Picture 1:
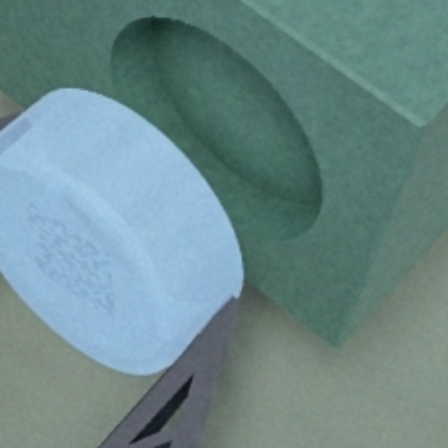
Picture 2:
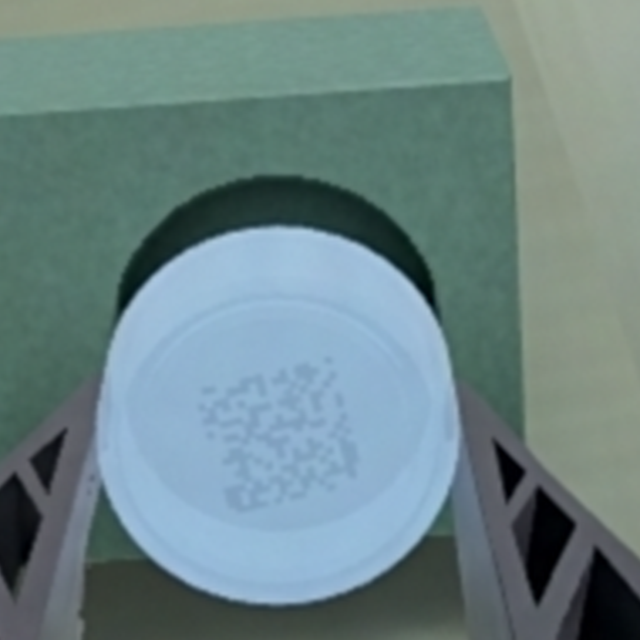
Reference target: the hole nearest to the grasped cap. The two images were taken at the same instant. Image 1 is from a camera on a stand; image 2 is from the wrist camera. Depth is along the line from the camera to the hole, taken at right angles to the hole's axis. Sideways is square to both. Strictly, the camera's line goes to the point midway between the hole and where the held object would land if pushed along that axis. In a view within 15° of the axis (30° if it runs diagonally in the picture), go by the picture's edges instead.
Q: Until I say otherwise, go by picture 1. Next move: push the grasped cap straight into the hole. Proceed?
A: Yes. It's lined up and straight, so guide it straight in.
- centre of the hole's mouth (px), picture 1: (212, 132)
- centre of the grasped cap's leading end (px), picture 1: (136, 203)
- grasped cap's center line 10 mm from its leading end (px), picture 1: (76, 256)
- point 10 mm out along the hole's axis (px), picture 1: (158, 181)
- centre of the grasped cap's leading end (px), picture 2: (278, 389)
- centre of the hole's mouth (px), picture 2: (277, 331)
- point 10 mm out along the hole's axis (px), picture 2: (277, 371)
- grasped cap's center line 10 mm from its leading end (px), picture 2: (278, 434)
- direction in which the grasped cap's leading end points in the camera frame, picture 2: [-0.04, -0.28, 0.96]
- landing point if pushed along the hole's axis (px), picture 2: (278, 332)
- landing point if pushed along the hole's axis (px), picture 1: (213, 134)
